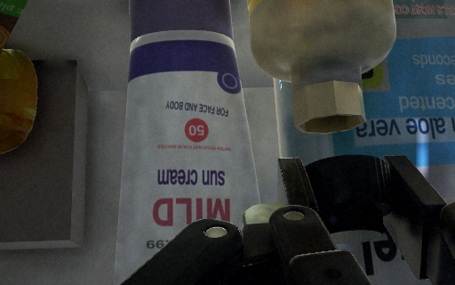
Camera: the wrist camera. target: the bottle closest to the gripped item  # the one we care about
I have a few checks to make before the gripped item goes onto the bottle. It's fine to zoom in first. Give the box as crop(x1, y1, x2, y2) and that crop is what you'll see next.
crop(255, 60, 455, 260)
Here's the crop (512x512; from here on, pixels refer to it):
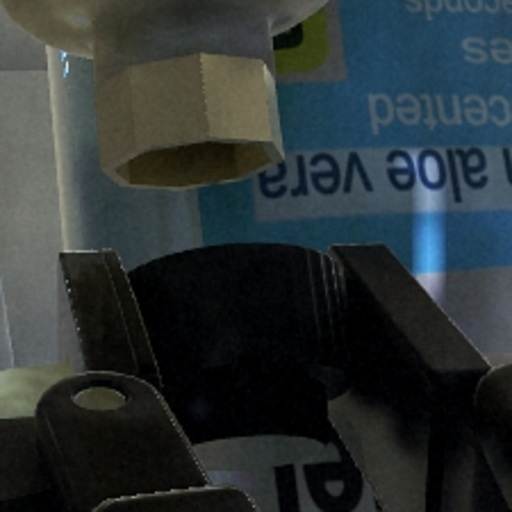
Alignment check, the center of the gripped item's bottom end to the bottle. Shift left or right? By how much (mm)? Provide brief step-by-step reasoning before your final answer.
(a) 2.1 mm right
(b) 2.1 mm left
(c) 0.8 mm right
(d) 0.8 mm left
Leading end at (224, 283), bottle at (193, 165)
Gap along the axis ≈ 14.6 mm
Pushed straight on, it lands at (211, 166)
Its miss has a component of 17.9 px right
Scale that way ≈ 8.38 px/mm
Offset = 17.9 / 8.38 = 2.1 mm
Final answer: b
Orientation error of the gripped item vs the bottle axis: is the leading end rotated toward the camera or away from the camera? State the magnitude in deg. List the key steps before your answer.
If it were straight, the gripped item would be seen about 79° from end-on
It's seen about 71° from end-on
Its back end leans 79 - 71 = 8° toward the camera, so its leading end points away from the camera
Final answer: 8° away
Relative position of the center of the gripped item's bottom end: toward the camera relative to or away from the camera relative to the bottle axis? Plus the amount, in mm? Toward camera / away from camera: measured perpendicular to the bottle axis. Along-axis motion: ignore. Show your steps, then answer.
Leading end at (224, 283), bottle at (193, 165)
Gap along the axis ≈ 14.6 mm
Pushed straight on, it lands at (211, 166)
Its miss has a component of 3.0 px away from the camera
Scale that way ≈ 2.28 px/mm
Offset = 3.0 / 2.28 = 1.3 mm
Final answer: 1.3 mm away
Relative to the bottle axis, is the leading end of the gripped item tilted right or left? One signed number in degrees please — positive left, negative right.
+1
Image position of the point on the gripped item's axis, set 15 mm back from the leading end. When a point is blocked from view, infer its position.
(240, 406)
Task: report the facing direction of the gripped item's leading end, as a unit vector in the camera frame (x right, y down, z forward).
[-0.04, -0.92, 0.40]
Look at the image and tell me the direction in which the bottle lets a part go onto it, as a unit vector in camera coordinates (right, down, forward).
[-0.05, -0.96, 0.26]
